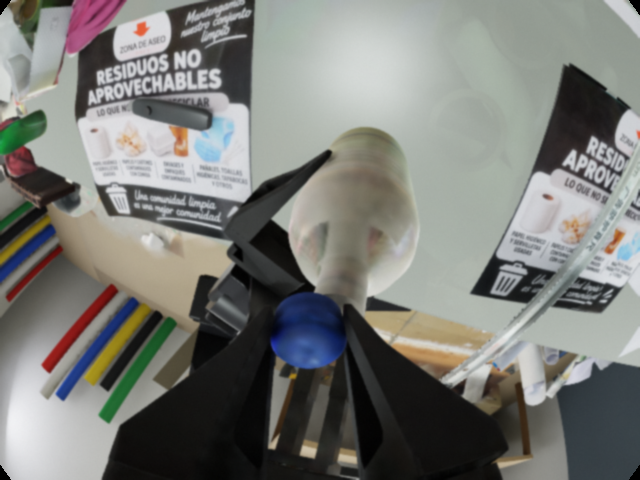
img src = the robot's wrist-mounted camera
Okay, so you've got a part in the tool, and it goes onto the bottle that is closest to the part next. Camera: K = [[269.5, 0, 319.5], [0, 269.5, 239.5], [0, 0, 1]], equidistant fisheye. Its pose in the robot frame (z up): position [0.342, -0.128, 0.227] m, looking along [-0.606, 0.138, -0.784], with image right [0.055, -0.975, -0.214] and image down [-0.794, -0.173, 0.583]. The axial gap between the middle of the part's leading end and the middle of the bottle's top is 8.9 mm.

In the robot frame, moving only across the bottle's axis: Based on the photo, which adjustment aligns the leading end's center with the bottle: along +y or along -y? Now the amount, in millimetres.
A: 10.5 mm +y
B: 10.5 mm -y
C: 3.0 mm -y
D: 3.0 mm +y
B
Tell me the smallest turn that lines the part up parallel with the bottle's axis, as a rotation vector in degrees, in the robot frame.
[-13, -18, 0]
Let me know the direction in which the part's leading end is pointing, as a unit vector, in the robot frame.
[-0.31, 0.23, -0.92]
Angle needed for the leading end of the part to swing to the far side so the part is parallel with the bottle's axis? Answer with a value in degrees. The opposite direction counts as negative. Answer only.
-20
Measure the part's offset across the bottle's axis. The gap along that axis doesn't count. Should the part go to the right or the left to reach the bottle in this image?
The right
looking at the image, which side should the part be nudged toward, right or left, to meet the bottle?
right
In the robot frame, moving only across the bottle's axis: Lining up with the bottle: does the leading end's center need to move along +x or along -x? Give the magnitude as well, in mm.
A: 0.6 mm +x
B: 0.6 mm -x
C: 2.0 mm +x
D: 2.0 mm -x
D
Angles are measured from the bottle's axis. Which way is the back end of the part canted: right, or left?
It's canted right.
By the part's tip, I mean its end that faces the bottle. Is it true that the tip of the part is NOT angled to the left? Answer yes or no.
no
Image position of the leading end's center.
(308, 321)
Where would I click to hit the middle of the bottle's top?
(336, 312)
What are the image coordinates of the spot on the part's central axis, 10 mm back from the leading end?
(308, 336)
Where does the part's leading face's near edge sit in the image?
(312, 292)
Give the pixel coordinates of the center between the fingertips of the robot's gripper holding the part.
(308, 315)
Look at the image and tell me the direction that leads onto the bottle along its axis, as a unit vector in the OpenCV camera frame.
[0.21, -0.58, 0.78]
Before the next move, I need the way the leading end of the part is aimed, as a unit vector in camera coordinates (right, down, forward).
[-0.04, -0.33, 0.94]
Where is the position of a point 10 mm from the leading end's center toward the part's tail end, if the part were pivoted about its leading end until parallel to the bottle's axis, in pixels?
(302, 341)
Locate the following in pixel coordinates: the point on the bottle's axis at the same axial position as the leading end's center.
(333, 329)
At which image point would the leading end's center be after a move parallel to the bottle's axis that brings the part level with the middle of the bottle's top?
(313, 305)
